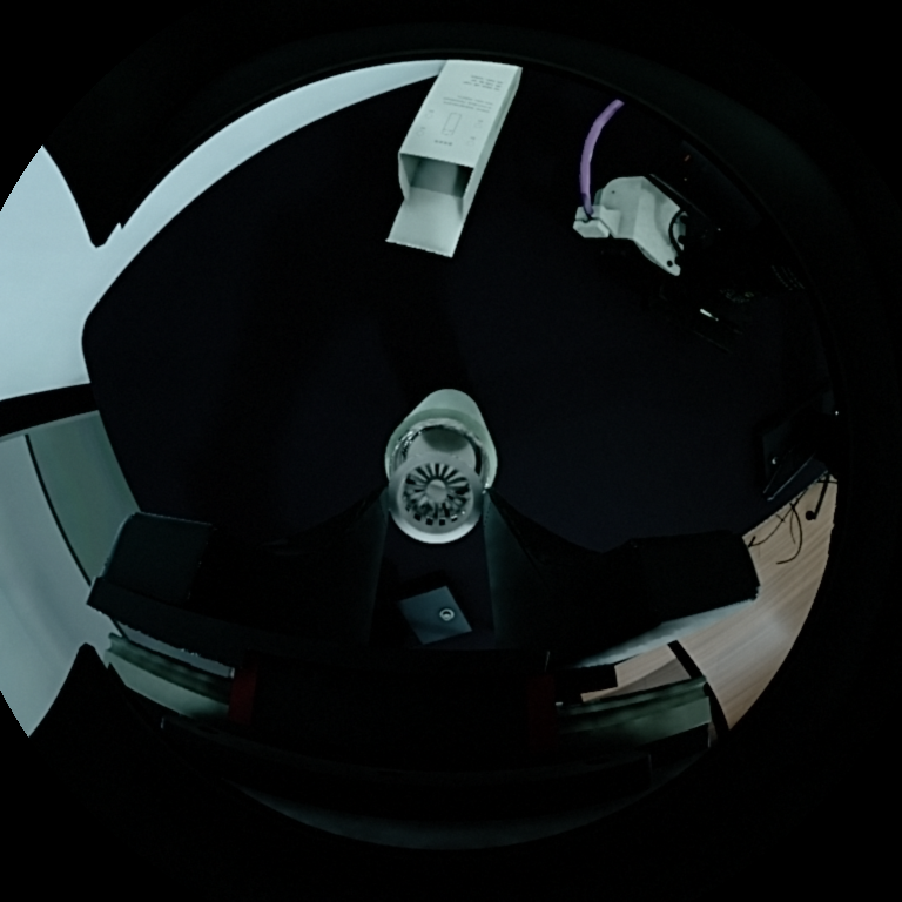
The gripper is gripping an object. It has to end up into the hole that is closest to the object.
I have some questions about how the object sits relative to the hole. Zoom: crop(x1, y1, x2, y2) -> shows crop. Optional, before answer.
crop(330, 390, 500, 560)
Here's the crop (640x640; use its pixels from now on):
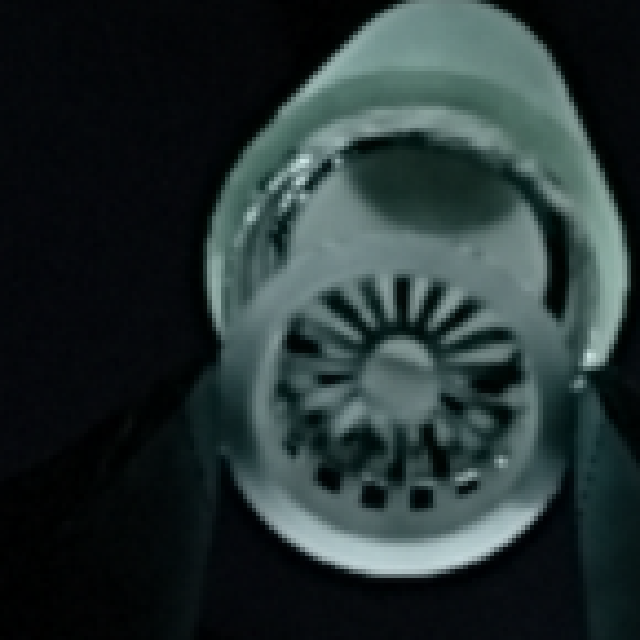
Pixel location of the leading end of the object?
(401,365)
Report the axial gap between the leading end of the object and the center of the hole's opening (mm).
6.5
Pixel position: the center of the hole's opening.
(408,314)
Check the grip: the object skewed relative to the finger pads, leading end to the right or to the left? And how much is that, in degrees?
0 degrees
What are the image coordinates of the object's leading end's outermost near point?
(422,250)
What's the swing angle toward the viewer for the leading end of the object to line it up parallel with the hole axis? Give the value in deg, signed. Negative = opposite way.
1
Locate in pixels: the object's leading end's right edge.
(519,385)
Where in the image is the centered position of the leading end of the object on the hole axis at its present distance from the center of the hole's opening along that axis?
(405,329)
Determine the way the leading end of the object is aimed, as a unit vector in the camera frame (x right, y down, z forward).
[0.00, -0.23, 0.97]
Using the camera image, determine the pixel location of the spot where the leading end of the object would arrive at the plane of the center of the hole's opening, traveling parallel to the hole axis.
(404,348)
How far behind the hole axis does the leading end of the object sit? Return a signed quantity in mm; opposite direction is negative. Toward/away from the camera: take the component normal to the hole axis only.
4.8
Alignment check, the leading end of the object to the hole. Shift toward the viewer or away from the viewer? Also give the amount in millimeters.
4.8 mm toward
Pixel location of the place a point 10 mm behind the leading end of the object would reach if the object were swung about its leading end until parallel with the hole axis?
(396,393)
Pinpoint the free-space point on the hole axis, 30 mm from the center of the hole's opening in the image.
(392,397)
